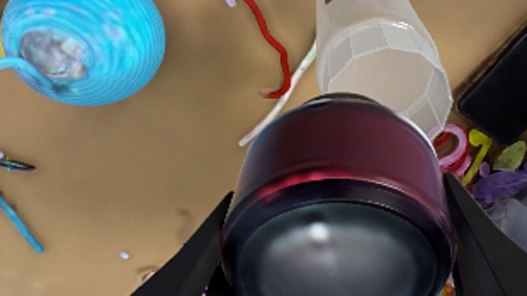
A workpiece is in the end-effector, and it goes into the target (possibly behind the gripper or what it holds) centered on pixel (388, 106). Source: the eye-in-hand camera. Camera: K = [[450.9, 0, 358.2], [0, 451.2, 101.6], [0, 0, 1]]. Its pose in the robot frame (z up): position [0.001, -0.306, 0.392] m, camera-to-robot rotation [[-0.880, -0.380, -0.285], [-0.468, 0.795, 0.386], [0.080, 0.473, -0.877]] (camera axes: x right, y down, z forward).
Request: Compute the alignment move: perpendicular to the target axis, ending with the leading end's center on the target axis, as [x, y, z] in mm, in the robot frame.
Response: [-22.2, -7.5, 0.0]
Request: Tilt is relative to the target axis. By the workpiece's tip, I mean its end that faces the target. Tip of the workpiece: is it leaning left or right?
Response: Right.
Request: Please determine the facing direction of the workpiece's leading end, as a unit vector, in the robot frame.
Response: [-0.04, -0.08, -1.00]
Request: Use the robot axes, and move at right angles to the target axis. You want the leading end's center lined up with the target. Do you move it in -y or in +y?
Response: -y
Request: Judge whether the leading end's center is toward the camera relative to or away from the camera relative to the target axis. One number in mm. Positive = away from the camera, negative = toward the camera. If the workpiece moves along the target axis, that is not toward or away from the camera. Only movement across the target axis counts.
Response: -7.7
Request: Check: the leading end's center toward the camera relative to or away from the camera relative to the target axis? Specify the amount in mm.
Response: toward, 7.7 mm
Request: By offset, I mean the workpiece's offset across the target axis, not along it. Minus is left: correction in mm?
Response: 22.1 mm
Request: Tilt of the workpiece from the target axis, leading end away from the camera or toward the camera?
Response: toward
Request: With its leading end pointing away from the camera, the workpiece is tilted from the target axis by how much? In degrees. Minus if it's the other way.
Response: -2
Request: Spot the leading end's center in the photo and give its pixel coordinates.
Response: [343, 139]
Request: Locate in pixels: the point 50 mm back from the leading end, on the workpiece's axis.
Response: [339, 234]
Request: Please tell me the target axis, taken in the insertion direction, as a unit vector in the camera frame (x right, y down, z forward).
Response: [-0.08, -0.47, 0.88]
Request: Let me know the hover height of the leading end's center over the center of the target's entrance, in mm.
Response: 32.5 mm
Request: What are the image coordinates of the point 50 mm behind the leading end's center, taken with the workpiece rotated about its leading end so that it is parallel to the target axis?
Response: [351, 227]
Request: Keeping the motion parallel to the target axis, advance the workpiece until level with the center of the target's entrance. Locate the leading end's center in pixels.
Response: [339, 101]
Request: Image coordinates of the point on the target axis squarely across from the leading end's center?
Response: [399, 144]
